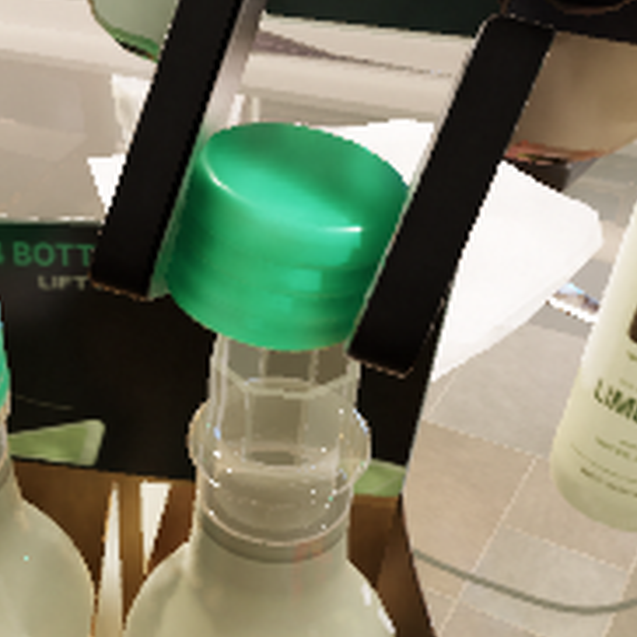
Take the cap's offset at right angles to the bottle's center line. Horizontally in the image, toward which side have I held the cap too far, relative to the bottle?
The left.

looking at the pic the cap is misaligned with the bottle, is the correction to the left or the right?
to the right

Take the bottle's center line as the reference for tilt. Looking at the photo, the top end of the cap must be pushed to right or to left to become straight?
left

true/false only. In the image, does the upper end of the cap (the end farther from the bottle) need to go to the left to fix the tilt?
true

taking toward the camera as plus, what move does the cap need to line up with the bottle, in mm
-4 mm

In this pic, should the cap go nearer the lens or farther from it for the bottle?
Farther
